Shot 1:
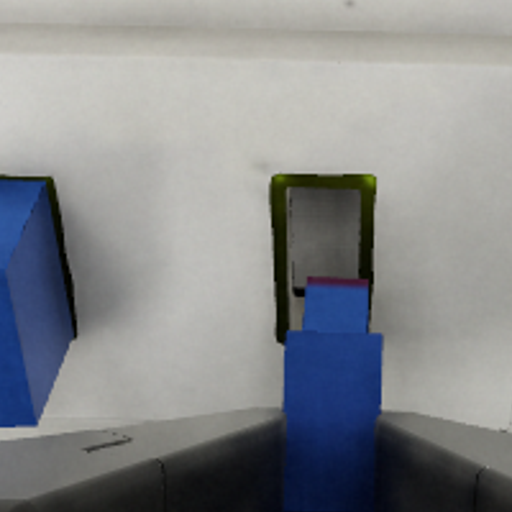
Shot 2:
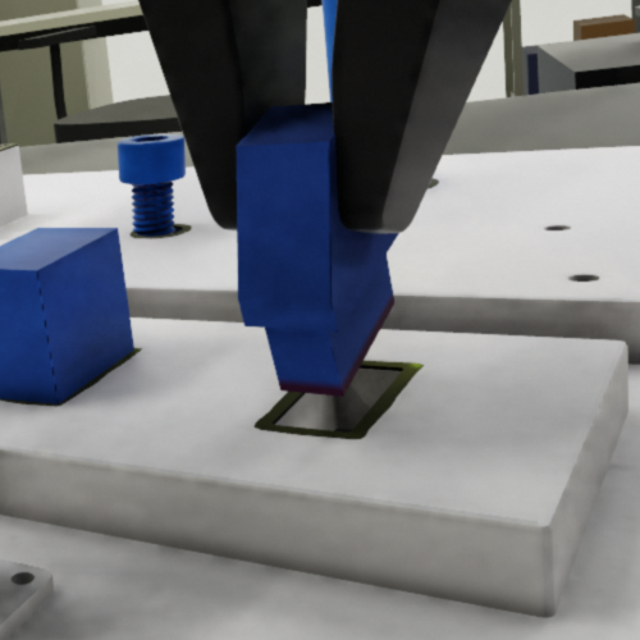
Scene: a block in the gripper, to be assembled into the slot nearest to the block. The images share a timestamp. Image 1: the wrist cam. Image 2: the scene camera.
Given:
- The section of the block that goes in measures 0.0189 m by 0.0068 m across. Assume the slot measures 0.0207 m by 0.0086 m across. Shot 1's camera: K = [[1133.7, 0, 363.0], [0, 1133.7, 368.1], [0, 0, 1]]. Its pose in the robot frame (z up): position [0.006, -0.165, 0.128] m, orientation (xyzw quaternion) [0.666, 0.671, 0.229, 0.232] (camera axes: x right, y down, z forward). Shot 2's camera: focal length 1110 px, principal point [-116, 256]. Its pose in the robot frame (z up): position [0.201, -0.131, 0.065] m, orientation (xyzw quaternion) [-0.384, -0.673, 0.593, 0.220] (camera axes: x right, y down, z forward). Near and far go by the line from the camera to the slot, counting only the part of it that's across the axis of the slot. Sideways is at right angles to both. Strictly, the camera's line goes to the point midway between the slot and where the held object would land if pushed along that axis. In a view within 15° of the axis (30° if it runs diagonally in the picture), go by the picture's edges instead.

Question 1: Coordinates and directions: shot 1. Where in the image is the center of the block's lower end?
[335, 332]

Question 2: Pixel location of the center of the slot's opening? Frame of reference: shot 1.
[322, 266]

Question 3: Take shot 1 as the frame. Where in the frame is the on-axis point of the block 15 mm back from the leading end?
[330, 441]

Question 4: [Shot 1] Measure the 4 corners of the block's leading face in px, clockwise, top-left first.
[306, 276], [368, 278], [361, 381], [306, 379]

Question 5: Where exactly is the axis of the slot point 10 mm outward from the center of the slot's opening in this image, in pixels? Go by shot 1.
[319, 315]

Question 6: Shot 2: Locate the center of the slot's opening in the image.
[339, 395]

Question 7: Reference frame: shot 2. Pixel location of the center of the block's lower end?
[338, 346]

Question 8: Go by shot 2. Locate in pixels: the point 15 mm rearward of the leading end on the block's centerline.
[315, 224]

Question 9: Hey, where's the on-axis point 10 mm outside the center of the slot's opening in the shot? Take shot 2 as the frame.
[333, 311]

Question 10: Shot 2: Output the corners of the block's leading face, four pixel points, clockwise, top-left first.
[334, 300], [395, 302], [343, 398], [278, 392]

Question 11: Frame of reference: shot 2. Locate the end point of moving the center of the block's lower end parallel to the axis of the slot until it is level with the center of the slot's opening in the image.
[343, 409]

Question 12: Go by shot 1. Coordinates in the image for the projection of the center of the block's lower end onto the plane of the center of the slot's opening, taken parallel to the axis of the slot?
[337, 295]

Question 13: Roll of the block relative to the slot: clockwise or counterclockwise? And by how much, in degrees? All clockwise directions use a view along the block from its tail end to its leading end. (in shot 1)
1.2° clockwise

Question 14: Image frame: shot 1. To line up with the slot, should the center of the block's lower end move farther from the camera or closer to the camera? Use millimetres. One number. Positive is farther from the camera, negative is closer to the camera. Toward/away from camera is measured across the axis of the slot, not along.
-4.1

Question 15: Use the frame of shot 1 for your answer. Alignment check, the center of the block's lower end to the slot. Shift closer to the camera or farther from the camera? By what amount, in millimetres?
4.1 mm closer

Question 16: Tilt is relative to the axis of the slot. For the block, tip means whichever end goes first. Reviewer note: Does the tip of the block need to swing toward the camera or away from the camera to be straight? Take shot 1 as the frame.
The tip needs to swing 14.6° away from the camera.

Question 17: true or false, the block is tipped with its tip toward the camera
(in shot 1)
true

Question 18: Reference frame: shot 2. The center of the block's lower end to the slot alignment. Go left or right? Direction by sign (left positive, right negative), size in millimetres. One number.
0.3
